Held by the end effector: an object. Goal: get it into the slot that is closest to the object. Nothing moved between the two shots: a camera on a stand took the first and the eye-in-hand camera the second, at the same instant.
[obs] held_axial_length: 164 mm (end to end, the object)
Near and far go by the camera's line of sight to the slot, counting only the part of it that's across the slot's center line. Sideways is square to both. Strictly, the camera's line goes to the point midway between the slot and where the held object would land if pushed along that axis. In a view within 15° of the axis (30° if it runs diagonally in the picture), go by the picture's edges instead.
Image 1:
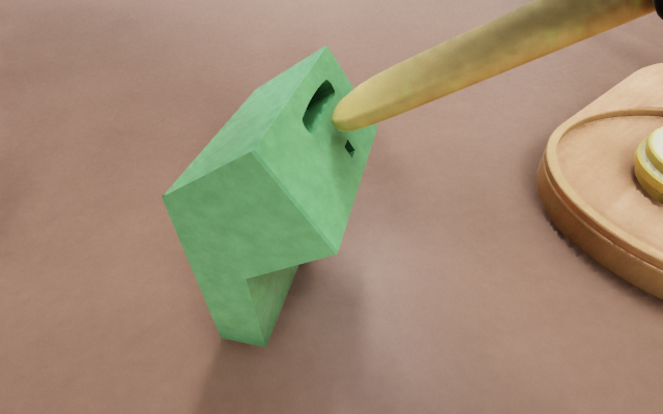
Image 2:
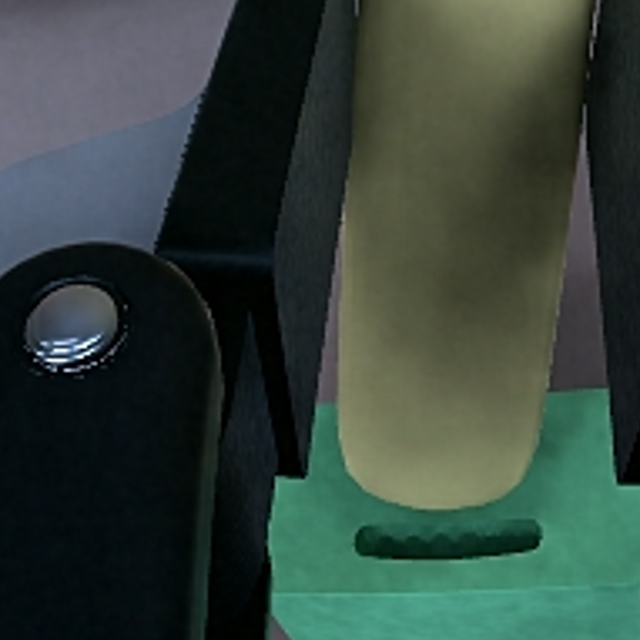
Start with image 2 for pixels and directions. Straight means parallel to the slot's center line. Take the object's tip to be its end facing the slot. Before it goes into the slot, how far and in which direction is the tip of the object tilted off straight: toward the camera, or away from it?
4° away from the camera
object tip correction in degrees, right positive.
10
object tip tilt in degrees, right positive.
-10
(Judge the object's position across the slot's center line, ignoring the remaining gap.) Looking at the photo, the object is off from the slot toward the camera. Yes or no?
No
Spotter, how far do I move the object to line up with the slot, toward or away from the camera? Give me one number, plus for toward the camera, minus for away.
+5.1 mm
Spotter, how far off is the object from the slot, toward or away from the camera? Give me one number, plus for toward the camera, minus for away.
-5.1 mm
